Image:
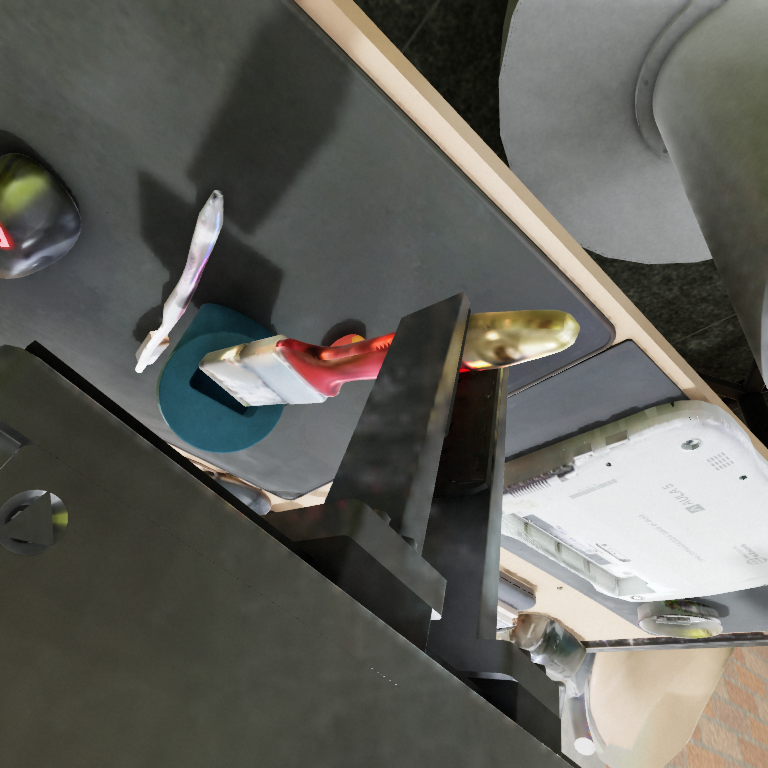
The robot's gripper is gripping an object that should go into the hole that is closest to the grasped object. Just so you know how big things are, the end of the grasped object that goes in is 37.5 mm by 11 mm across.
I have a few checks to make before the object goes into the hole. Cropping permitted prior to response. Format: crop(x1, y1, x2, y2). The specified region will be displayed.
crop(110, 230, 380, 500)
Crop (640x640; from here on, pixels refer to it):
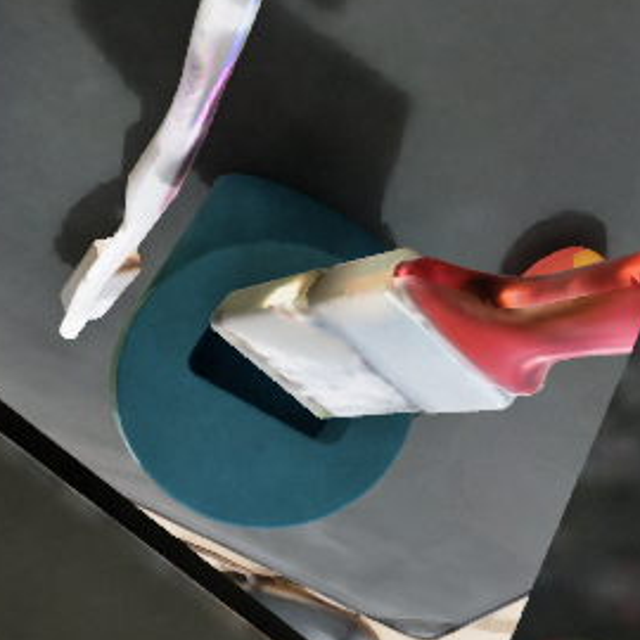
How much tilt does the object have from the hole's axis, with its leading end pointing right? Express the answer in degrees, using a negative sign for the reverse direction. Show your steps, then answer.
Leading end at (274, 357)
50 mm back along its center line: (390, 338)
If it were straight, that would be at (317, 355)
The difference has a component of 76.0 px right
At about 5.01 px/mm, that's 76.0 / 5.01 = 15.2 mm
Its tail end leans asin(15.2 / 50) = 18° that way, so its leading end points left
Answer: -18
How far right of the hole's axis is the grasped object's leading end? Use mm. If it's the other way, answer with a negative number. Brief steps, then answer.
Leading end at (274, 357), hole at (275, 384)
Gap along the axis ≈ 7.1 mm
Pushed straight in, it lands at (269, 357)
Its miss has a component of 6.0 px left
Scale that way ≈ 4.3 px/mm
Offset = 6.0 / 4.3 = 1.4 mm
Answer: -1.4
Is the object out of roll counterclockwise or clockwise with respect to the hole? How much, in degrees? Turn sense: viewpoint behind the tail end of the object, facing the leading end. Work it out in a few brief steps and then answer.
Across its leading end, its midline runs from (215, 306) to (329, 404)
Matched to the hole, that would run from (209, 315) to (334, 395)
So it's rolled about 8° clockwise
Answer: Clockwise, 8°
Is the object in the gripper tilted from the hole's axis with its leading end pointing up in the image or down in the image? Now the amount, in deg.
Down, 4°
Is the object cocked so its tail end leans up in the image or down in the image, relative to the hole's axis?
Up
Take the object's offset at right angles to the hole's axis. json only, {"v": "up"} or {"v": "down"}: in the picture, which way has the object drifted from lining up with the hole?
{"v": "up"}
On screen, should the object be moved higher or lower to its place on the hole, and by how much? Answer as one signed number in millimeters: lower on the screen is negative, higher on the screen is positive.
-6.6 mm
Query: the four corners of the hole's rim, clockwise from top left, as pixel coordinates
(214, 315), (363, 401), (334, 450), (181, 367)
